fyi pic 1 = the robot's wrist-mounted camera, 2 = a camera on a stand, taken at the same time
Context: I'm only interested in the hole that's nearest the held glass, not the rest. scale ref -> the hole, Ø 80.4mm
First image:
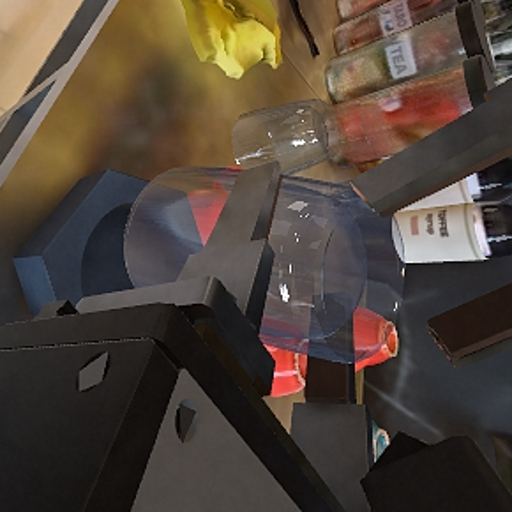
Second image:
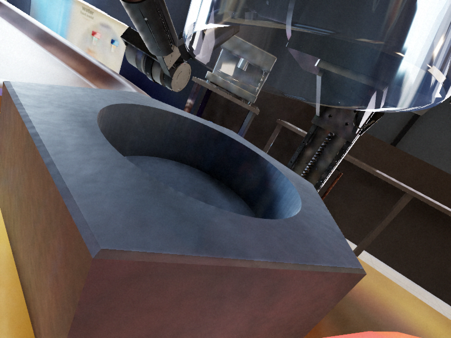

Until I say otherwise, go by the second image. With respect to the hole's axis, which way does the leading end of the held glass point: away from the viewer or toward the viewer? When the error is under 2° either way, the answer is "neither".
toward
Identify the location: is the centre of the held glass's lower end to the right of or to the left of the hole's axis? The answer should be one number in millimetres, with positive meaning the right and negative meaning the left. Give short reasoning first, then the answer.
Leading end at [295, 82], hole at [211, 149]
Gap along the axis ≈ 35.5 mm
Pushed straight in, it lands at [246, 169]
Its miss has a component of 40.5 px to the right
Scale that way ≈ 2.5 px/mm
Offset = 40.5 / 2.5 = 16.2 mm
=> +16.2
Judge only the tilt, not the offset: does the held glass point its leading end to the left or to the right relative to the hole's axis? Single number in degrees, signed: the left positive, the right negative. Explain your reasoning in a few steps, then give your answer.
Leading end at [295, 82]
20 mm back along its center line: [316, 17]
If it were straight, that would be at [331, 19]
The difference has a component of 13.0 px to the left
At about 3.19 px/mm, that's 13.0 / 3.19 = 4.1 mm
Its back end leans asin(4.1 / 20) = 12° that way, so its leading end points to the right
=> -12
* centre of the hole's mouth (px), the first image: [142, 269]
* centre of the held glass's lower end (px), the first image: [186, 237]
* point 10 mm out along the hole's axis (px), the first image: [153, 268]
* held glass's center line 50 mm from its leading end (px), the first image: [252, 250]
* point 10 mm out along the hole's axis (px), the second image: [221, 127]
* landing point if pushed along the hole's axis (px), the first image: [146, 241]
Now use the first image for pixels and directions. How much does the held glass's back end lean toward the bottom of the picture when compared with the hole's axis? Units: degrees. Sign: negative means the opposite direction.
+11
